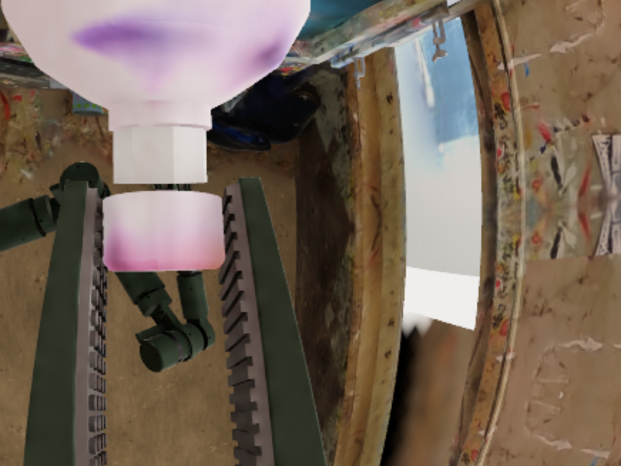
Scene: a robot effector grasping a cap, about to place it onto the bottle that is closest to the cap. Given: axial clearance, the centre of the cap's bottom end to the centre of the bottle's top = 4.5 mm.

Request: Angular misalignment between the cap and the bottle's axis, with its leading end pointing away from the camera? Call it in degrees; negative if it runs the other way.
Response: 13.7
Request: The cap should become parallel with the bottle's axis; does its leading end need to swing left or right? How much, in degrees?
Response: right, 0.3 deg
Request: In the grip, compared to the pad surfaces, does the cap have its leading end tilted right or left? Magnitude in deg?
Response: left, 0.2 deg
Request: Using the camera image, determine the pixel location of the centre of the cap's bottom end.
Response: (162, 202)
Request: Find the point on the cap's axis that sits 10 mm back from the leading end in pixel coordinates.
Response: (163, 245)
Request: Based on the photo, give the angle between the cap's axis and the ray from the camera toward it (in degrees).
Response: 79.8 deg
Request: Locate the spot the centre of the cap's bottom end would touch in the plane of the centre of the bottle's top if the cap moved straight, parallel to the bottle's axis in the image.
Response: (162, 183)
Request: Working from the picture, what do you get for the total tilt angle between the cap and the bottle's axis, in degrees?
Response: 13.7 deg
